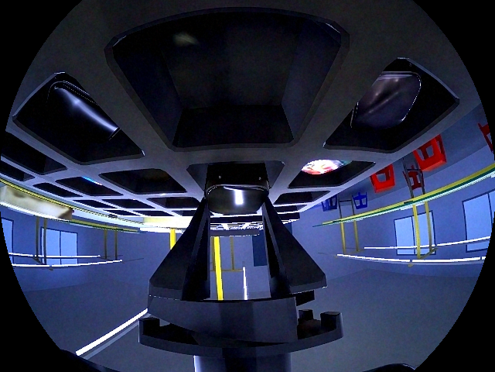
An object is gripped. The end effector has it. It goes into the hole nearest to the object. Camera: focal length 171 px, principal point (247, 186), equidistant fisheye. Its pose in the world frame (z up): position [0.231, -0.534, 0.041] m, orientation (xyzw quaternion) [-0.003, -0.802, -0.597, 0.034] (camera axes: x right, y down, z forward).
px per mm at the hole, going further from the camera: 0.4
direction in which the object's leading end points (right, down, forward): [-0.06, -0.88, 0.47]
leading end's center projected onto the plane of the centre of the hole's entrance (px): (235, 180)
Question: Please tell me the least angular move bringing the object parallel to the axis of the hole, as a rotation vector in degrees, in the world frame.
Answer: [-11, 0, 0]
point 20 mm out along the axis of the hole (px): (237, 206)
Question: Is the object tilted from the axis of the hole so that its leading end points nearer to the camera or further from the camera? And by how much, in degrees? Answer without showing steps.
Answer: further, 11 degrees
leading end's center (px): (235, 188)
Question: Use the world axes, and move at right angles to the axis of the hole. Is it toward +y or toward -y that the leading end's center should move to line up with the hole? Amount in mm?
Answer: Hard to tell from this view: somewhere between 4.0 mm -y and 6.0 mm +y. I'd look again from closer, or from another side.
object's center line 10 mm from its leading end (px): (235, 201)
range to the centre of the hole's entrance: 12.8 cm
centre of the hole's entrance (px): (236, 179)
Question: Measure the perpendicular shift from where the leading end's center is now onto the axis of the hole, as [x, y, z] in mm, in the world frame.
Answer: [-0.9, 0.0, 0.0]
